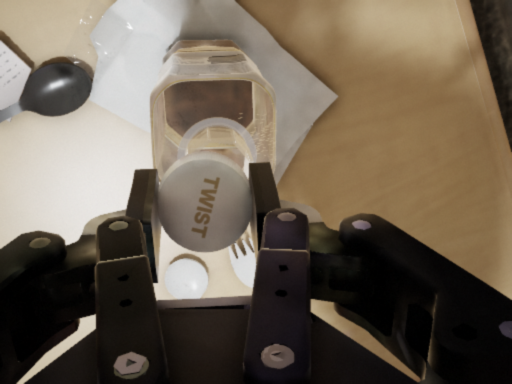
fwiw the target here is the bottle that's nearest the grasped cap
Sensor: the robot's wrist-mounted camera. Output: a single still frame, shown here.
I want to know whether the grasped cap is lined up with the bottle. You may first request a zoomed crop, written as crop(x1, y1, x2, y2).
crop(120, 100, 280, 260)
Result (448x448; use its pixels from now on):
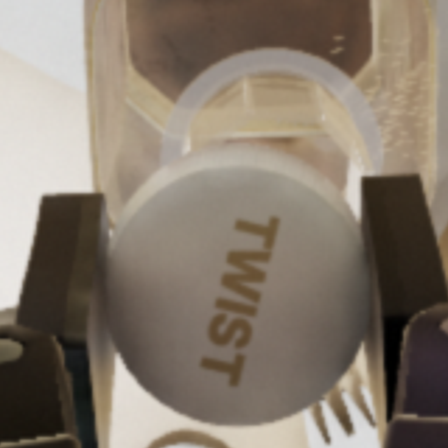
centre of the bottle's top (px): x=279, y=200
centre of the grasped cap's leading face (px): x=237, y=272
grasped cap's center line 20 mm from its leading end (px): x=236, y=294
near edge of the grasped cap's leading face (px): x=225, y=142
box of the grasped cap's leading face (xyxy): [106, 143, 367, 399]
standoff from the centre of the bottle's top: 21 mm
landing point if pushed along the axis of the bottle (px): x=234, y=218

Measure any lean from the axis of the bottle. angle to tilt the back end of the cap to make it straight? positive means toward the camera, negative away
-14°

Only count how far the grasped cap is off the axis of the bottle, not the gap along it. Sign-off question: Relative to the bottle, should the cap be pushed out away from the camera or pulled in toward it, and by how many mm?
In toward the camera, 2 mm

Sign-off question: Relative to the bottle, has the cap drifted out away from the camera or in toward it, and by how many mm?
Out away from the camera, 2 mm
